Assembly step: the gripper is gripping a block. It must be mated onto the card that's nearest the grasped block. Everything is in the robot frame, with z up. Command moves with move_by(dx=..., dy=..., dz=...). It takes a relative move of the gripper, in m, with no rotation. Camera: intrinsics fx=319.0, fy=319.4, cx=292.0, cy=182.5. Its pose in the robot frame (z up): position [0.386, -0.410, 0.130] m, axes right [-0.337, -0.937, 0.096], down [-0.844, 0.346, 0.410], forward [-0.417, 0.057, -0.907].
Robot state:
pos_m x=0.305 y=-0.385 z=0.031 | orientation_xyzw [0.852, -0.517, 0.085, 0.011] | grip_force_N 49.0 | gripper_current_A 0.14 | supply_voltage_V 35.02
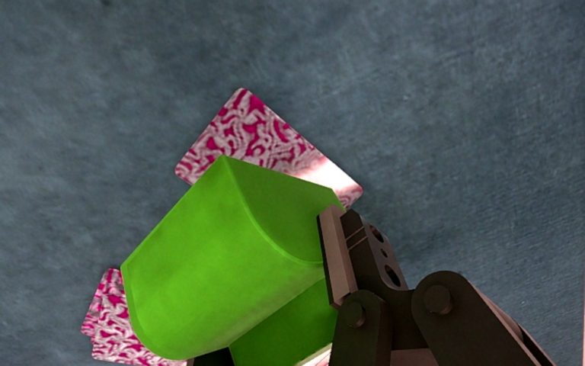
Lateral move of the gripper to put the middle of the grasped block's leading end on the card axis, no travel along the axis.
move_by(dx=-0.009, dy=-0.014, dz=0.000)
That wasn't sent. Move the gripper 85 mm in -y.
move_by(dx=0.000, dy=-0.085, dz=0.000)
